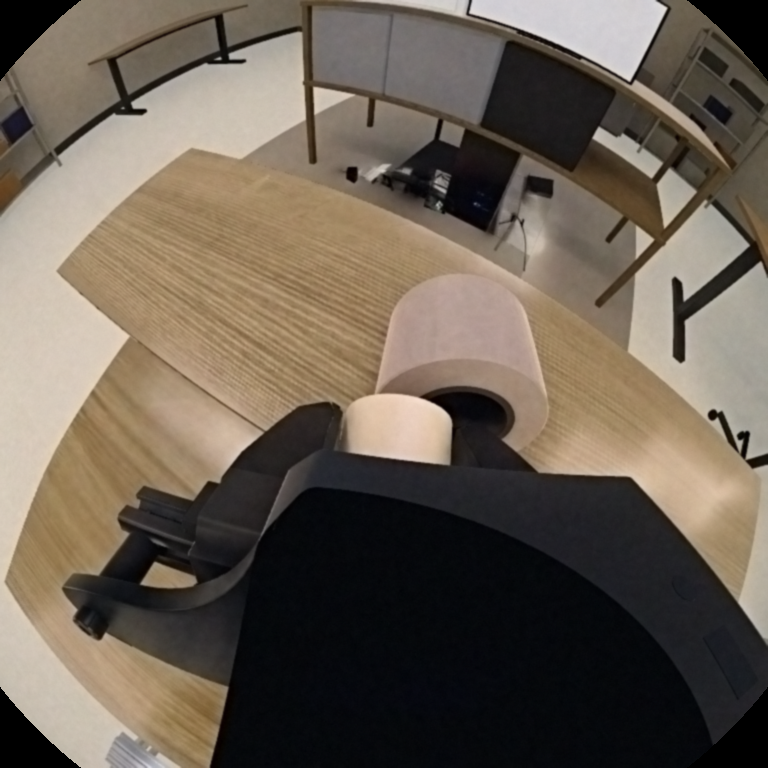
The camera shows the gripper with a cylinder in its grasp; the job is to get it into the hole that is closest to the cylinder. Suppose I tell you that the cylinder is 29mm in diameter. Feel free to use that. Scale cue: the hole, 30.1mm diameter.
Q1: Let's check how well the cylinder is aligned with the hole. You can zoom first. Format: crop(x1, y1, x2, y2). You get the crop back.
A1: crop(220, 220, 590, 590)
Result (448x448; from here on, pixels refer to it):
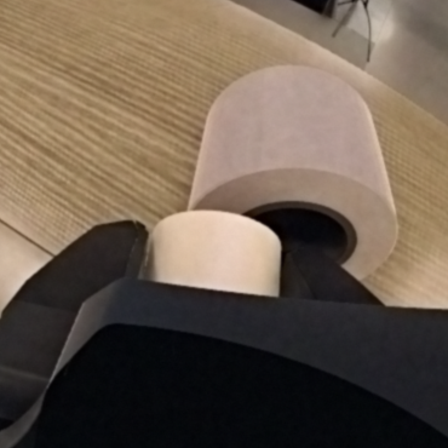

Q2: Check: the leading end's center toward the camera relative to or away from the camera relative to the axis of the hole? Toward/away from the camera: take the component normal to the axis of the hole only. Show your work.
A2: Leading end at [216, 242], hole at [291, 245]
Gap along the axis ≈ 10.0 mm
Pushed straight in, it lands at [221, 208]
Its miss has a component of 32.3 px toward the camera
Scale that way ≈ 2.45 px/mm
Offset = 32.3 / 2.45 = 13.2 mm
Answer: Toward

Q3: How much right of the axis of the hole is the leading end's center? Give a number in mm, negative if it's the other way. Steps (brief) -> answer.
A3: Leading end at [216, 242], hole at [291, 245]
Gap along the axis ≈ 10.0 mm
Pushed straight in, it lands at [221, 208]
Its miss has a component of 71.9 px left
Scale that way ≈ 3.97 px/mm
Offset = 71.9 / 3.97 = 18.1 mm
Answer: -18.1

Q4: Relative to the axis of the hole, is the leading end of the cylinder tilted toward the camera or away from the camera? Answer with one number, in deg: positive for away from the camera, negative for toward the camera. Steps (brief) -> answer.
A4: If it were straight, the cylinder would be seen about 55° from end-on
It's seen about 64° from end-on
Its rear end leans 64 - 55 = 9° away from the camera, so its leading end points toward the camera
Answer: -9
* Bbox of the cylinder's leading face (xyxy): [153, 208, 281, 268]
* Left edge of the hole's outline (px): [234, 241]
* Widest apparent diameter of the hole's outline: 113 px
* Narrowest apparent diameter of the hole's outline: 67 px
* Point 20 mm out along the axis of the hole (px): [289, 313]
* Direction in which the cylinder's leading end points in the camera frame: [0.13, -0.84, 0.53]
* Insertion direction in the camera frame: [0.14, -0.74, 0.66]
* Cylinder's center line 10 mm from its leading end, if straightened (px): [211, 280]
